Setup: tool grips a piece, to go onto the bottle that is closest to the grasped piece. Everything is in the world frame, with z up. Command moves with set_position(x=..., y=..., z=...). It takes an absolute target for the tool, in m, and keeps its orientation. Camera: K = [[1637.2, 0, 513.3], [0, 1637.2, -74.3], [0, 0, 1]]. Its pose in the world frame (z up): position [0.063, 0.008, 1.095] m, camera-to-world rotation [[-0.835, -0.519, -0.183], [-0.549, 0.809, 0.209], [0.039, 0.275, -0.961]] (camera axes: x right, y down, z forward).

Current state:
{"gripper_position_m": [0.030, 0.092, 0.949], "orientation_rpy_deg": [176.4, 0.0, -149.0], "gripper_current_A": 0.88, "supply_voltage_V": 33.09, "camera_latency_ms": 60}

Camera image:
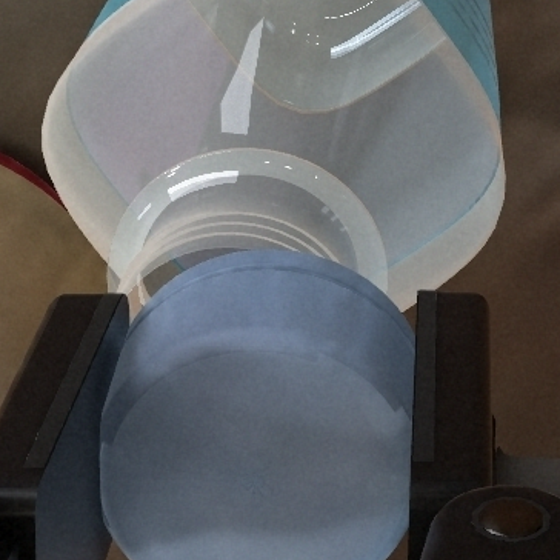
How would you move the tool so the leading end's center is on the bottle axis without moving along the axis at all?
set_position(x=0.034, y=0.097, z=0.949)
